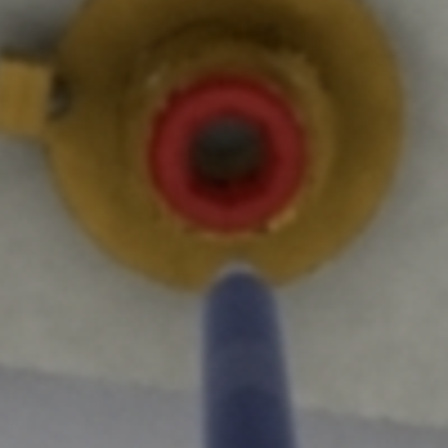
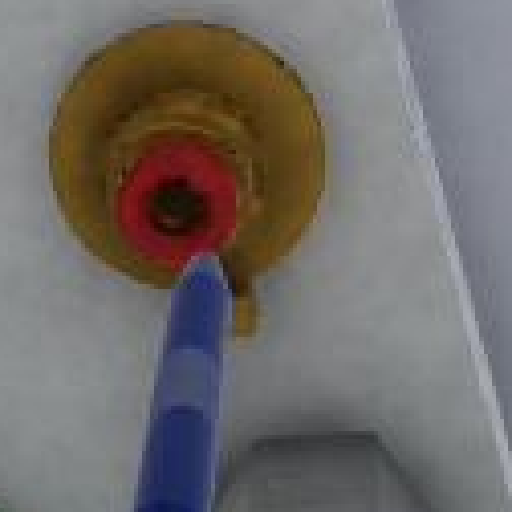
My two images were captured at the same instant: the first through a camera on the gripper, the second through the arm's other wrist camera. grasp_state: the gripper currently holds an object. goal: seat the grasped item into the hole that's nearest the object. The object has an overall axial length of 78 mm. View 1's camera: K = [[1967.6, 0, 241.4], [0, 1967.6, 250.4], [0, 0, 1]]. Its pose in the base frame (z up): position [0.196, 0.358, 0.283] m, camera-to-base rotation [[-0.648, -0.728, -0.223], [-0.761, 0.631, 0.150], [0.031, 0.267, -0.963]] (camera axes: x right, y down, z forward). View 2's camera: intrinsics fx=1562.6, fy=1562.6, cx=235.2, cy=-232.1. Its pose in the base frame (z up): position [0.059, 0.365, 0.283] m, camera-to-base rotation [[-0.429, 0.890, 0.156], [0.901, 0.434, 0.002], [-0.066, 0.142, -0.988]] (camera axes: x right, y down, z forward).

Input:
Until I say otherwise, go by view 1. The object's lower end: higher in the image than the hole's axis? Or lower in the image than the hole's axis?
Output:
lower
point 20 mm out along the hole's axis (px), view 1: x=232, y=201
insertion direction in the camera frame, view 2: [0.07, -0.14, 0.99]
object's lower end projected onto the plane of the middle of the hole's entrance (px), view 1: x=231, y=220
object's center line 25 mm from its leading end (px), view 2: x=192, y=360
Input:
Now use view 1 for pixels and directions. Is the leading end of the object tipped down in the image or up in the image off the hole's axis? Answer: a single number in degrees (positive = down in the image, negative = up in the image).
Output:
-1
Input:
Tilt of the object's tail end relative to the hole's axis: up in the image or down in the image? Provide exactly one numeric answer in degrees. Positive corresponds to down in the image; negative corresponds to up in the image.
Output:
+1
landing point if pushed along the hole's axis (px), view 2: x=218, y=190
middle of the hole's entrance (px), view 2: x=174, y=211
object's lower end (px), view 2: x=205, y=261
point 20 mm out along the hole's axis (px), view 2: x=158, y=274
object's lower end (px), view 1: x=237, y=276
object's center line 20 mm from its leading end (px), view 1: x=242, y=342
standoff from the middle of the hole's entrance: 23 mm
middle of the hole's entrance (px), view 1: x=228, y=157
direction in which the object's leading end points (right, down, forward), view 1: [-0.02, -0.29, 0.96]
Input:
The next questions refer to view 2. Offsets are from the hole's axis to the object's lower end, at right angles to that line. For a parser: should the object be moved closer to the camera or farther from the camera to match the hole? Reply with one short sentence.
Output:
It should be moved farther from the camera.
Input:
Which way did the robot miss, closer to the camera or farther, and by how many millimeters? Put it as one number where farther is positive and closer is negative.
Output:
-5 mm
